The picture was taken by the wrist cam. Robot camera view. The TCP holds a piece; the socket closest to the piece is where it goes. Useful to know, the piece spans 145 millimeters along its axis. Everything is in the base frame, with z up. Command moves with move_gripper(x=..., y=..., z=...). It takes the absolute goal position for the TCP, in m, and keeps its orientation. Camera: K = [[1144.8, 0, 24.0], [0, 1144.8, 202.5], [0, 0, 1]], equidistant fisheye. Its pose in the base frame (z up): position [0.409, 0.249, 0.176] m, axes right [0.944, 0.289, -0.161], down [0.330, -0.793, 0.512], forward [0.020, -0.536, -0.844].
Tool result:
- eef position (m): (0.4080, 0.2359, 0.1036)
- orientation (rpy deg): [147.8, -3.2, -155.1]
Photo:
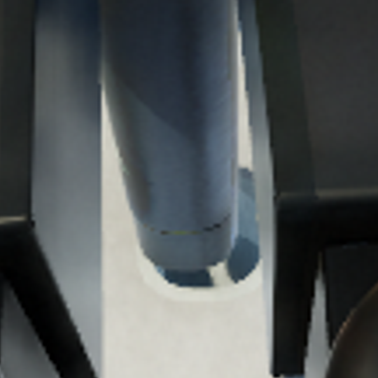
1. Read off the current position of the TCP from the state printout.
(0.4080, 0.2359, 0.1036)
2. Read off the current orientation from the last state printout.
[147.8, -3.2, -155.1]
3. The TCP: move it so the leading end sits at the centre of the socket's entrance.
move_gripper(x=0.4107, y=0.2344, z=0.1014)
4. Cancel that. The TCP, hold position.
move_gripper(x=0.4080, y=0.2359, z=0.1036)
